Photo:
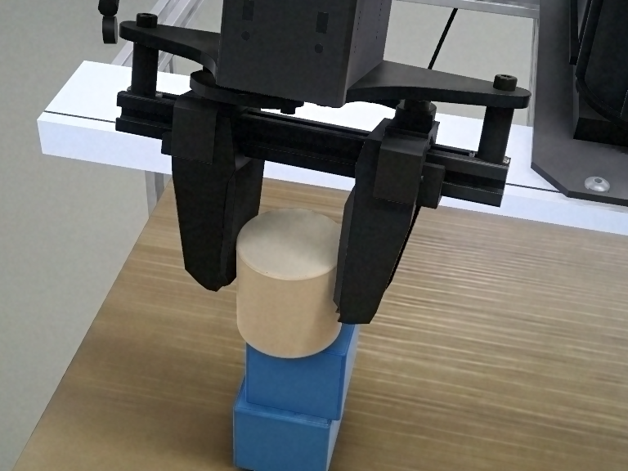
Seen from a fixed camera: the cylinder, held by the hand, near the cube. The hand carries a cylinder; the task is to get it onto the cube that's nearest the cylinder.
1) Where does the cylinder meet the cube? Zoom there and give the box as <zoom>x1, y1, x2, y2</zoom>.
<zoom>110, 150, 420, 460</zoom>
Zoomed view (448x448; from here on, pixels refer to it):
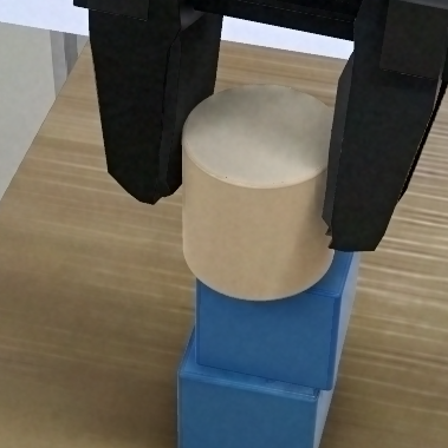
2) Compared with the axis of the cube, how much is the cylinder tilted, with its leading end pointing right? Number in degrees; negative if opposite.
+1
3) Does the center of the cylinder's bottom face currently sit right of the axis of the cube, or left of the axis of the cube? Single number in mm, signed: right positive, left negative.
-4.8
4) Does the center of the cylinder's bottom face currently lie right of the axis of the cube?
no
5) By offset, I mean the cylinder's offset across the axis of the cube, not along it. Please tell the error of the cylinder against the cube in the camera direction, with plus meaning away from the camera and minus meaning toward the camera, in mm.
-5.4 mm
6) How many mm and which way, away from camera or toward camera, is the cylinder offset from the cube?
5.4 mm toward the camera.
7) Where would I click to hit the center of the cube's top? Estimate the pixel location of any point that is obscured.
(284, 232)
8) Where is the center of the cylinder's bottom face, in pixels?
(258, 246)
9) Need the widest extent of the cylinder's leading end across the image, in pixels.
151
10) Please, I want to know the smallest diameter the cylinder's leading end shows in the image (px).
106
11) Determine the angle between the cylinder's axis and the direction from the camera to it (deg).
45
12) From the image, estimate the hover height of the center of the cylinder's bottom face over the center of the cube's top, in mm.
1.2
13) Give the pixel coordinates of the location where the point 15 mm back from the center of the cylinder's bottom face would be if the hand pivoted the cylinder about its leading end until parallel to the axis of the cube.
(261, 189)
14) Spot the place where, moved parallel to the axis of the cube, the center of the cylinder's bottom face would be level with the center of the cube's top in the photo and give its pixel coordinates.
(258, 251)
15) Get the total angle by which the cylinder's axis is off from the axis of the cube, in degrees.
1
